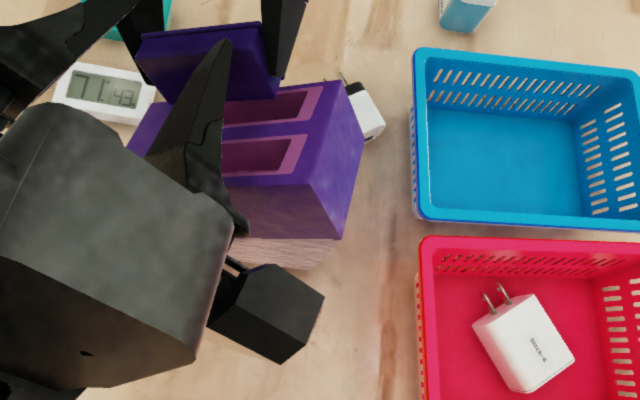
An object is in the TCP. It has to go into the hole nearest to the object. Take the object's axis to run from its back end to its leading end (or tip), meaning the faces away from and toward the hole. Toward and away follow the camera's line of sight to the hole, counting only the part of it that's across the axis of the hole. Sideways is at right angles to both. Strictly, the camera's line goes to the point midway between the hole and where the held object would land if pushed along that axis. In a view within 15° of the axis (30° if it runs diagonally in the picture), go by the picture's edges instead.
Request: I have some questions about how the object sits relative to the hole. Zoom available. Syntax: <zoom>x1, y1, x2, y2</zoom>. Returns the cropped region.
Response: <zoom>120, 0, 380, 260</zoom>
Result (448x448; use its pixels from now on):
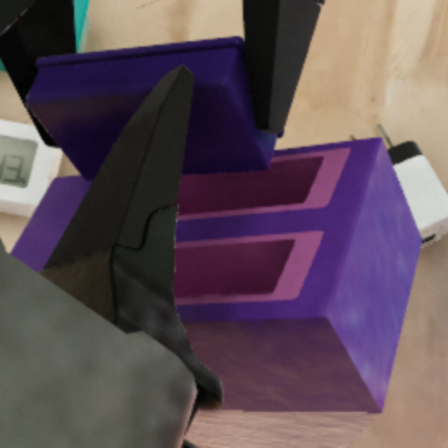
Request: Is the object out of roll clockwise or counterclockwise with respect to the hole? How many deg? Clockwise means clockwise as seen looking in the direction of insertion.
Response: 2 degrees counterclockwise
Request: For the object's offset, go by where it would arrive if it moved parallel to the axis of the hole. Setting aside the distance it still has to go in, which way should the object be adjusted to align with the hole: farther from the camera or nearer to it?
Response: Nearer
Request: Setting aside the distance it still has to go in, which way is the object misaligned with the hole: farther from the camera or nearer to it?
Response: Farther
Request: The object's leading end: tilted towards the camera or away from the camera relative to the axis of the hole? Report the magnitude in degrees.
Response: 9 degrees away
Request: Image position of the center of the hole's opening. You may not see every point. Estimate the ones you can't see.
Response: (219, 189)
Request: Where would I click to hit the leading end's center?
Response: (182, 158)
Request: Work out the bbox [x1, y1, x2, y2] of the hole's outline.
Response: [120, 155, 324, 220]
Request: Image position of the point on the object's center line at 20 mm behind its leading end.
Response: (149, 105)
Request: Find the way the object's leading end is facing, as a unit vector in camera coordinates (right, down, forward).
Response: [0.26, 0.50, 0.83]
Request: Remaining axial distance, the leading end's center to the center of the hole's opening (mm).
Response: 10.8 mm
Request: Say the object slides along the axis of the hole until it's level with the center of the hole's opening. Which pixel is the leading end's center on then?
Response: (200, 187)
